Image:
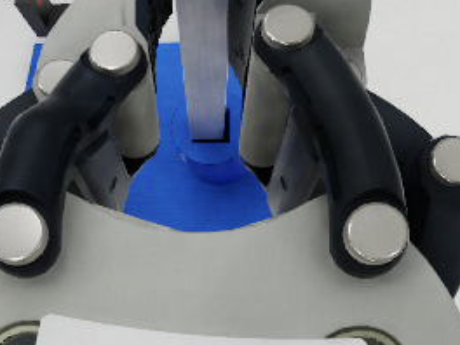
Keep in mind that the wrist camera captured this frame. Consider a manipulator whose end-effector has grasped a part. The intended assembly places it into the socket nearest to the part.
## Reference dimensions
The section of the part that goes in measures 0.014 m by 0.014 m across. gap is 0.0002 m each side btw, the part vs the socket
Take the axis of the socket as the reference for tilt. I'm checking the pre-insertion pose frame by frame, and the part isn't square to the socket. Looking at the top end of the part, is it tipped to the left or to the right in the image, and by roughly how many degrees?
To the right, about 5°
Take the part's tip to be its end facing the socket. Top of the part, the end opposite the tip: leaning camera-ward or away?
Camera-ward
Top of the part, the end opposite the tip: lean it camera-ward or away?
Away
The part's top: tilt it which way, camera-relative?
Away from the camera.
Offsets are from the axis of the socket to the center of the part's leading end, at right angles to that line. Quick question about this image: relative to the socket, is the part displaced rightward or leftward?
It's displaced leftward.
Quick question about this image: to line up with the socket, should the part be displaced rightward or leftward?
It should be displaced rightward.
